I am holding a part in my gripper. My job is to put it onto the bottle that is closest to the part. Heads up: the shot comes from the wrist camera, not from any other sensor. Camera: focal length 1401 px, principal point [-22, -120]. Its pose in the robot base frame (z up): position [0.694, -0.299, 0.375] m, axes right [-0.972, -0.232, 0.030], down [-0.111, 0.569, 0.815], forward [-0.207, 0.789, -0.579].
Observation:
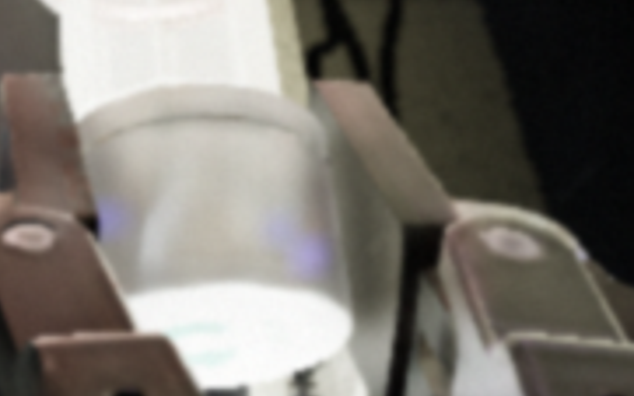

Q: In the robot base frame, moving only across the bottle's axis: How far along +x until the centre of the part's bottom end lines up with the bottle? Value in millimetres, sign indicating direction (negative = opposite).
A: +1
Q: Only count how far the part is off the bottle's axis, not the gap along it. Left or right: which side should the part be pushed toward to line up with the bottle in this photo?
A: left
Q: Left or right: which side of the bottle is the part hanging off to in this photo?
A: right
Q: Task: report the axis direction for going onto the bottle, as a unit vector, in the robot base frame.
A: [0.00, 0.00, -1.00]
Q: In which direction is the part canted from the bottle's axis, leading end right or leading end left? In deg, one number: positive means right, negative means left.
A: +0.5
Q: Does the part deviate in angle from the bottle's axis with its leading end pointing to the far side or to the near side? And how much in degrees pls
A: far side, 4.3 deg
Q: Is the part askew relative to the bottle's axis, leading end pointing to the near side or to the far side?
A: far side
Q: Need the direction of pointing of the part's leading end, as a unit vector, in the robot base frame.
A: [-0.04, 0.07, -1.00]
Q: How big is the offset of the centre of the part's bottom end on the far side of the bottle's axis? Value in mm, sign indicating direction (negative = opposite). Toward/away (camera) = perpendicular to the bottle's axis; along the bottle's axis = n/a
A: -2
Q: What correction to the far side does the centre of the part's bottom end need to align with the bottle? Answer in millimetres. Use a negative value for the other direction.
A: +2
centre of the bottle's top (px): [174, 126]
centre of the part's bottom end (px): [190, 149]
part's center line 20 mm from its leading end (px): [210, 314]
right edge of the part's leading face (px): [327, 137]
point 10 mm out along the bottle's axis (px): [183, 205]
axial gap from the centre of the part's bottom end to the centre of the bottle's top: 4 mm
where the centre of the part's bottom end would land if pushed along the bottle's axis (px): [186, 116]
